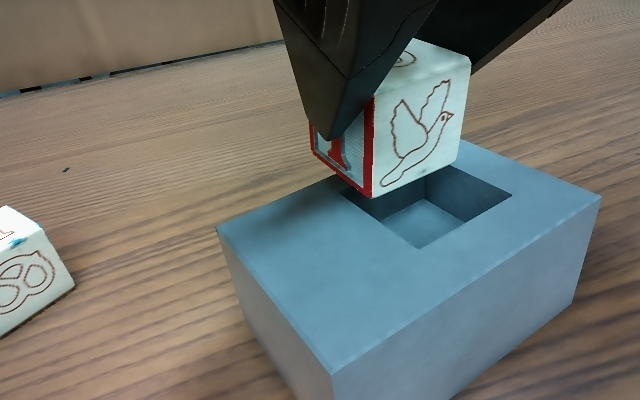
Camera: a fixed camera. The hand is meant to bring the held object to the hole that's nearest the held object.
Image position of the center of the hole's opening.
(421, 193)
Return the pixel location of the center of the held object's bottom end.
(381, 158)
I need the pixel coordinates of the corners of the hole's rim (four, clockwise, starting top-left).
(337, 192), (424, 152), (513, 195), (418, 249)
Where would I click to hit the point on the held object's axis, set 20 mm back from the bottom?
(383, 93)
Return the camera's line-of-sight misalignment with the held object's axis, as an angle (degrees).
58°
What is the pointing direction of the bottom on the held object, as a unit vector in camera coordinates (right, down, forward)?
[0.05, 0.80, 0.60]
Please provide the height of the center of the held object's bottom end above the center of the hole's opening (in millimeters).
7.4 mm
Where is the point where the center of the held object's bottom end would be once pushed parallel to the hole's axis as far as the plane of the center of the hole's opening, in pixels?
(382, 180)
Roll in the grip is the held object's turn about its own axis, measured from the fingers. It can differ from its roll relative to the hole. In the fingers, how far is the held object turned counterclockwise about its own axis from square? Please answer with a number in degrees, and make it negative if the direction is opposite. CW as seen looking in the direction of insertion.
-1
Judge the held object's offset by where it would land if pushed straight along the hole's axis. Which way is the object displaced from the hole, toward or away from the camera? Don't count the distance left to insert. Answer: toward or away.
away
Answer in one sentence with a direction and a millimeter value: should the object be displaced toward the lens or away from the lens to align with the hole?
It should be displaced 7.8 mm toward the lens.
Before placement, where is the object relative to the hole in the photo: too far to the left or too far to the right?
It's too far to the left.
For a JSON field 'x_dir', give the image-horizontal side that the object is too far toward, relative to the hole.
left
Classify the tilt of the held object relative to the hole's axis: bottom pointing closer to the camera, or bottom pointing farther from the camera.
farther
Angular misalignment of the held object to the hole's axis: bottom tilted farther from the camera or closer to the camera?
farther
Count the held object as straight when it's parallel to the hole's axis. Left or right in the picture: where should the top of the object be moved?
Left
